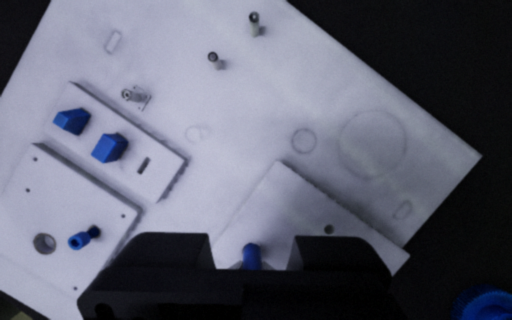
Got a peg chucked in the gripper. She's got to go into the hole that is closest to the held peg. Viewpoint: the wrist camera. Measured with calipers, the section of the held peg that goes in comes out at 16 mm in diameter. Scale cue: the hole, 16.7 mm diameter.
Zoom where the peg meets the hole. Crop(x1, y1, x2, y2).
crop(210, 200, 310, 300)
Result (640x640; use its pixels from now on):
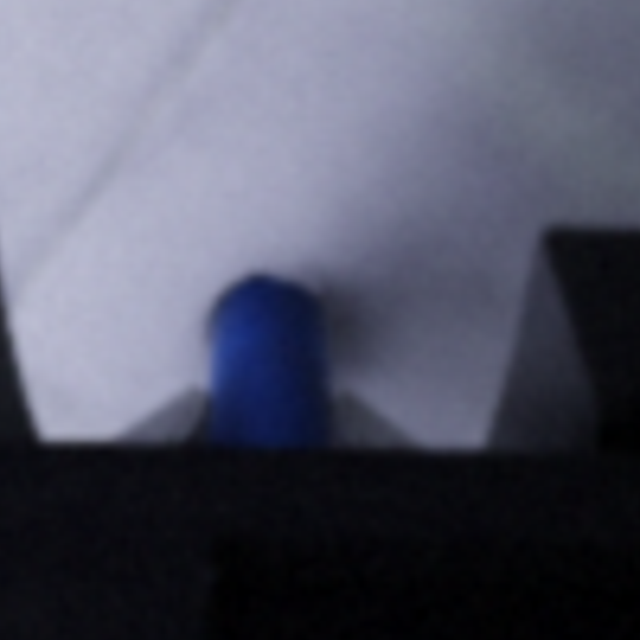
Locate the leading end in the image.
(271, 329)
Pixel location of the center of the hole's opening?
(268, 331)
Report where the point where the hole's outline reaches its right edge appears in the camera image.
(328, 334)
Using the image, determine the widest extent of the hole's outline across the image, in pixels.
119 px
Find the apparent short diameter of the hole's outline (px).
110 px
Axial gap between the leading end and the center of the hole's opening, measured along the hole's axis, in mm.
2 mm
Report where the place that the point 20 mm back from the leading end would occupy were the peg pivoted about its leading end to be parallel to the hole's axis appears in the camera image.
(267, 426)
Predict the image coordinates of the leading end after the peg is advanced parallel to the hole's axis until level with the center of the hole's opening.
(271, 321)
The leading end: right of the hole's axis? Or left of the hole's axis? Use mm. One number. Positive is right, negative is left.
0
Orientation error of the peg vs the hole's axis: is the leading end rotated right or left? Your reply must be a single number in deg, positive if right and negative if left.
0
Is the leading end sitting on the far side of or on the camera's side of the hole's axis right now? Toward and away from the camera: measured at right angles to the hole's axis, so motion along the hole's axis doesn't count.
Camera's side
